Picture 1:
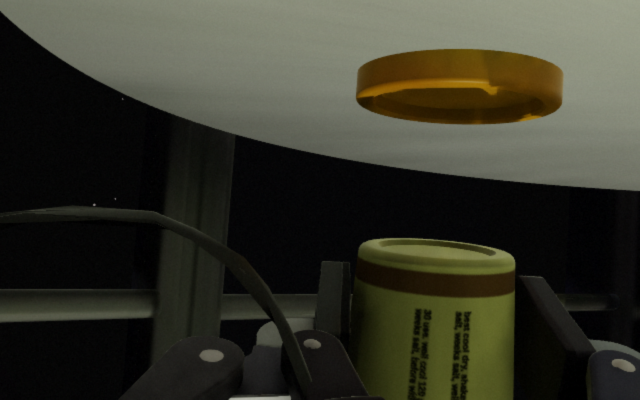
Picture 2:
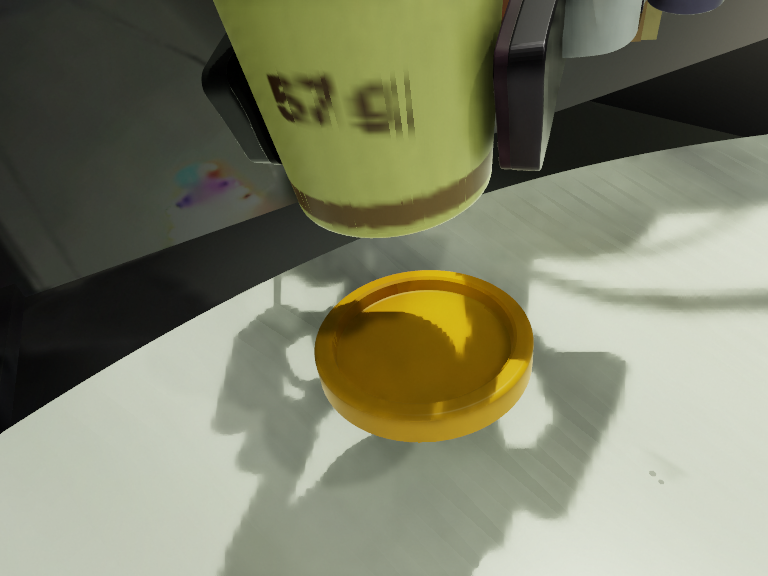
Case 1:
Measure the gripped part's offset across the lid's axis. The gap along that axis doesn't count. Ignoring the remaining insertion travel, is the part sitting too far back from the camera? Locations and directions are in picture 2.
Yes.

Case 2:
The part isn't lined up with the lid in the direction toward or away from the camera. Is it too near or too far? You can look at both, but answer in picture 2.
Too far

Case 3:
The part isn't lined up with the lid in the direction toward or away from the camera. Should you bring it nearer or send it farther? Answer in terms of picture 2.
Nearer

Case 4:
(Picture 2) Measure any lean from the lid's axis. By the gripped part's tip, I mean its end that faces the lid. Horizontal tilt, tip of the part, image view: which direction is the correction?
Left

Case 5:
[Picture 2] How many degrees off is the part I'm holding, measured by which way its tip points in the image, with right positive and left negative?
2°

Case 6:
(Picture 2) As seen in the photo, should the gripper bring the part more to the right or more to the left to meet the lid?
It should bring it more to the right.

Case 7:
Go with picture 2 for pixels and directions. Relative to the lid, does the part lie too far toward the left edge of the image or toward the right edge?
It lies too far toward the left edge.

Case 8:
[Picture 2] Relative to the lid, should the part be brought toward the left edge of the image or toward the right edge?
It should be brought toward the right edge.

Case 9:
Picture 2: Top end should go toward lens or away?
away

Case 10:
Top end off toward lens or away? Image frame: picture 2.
toward
